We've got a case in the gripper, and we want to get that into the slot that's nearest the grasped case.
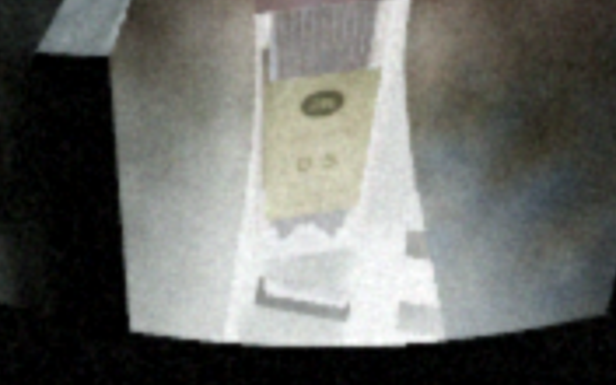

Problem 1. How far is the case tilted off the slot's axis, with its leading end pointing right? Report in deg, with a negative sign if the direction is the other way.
-1

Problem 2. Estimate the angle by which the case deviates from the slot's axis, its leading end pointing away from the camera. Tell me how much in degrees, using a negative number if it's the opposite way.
-3

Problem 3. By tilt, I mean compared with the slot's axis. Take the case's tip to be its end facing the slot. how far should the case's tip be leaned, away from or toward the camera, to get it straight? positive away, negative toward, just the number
+3°

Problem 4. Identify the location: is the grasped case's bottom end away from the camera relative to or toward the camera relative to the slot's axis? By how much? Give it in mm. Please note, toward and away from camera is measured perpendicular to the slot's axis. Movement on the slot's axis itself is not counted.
0 mm

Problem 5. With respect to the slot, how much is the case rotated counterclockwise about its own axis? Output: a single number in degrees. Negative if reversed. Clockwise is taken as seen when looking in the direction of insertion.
20
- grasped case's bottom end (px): (305, 239)
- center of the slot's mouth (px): (303, 298)
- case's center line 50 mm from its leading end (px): (320, 56)
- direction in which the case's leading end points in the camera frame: [-0.03, 0.63, 0.78]
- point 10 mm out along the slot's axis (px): (304, 279)
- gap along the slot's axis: 28 mm
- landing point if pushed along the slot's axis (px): (301, 297)
